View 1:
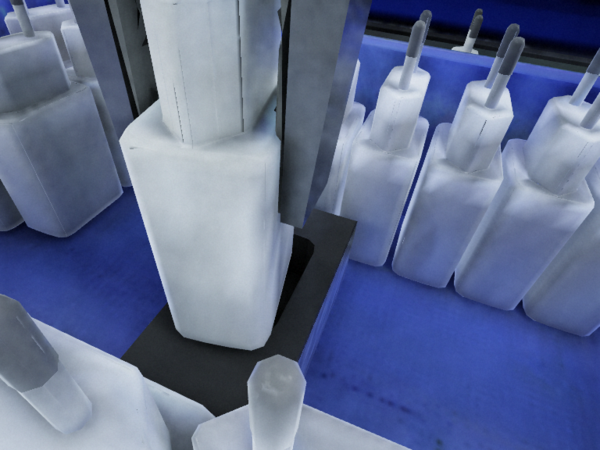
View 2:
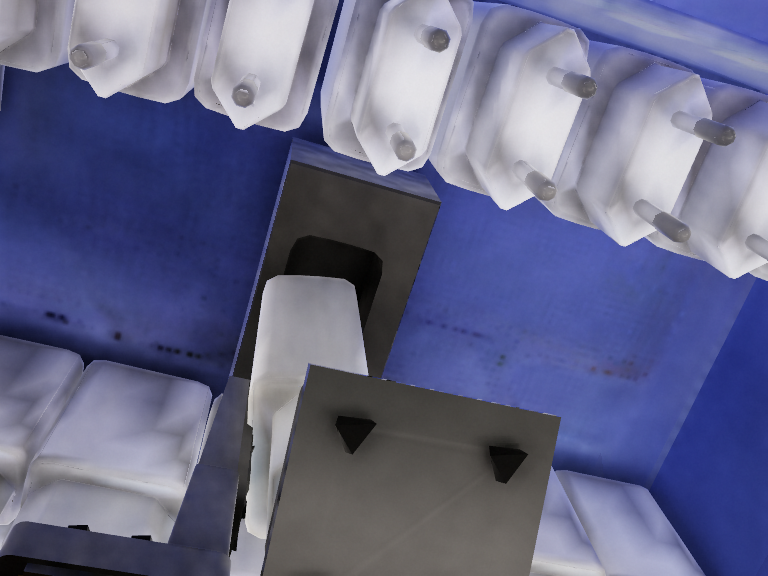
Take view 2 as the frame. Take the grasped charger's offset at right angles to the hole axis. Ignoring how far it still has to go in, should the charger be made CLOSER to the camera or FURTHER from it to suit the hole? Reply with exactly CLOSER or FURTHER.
CLOSER
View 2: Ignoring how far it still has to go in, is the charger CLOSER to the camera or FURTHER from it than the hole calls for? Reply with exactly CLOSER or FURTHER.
FURTHER
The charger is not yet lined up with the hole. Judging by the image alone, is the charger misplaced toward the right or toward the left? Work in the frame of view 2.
Toward the left
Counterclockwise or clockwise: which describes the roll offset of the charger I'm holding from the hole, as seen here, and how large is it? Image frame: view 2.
Counterclockwise, 11.8°.
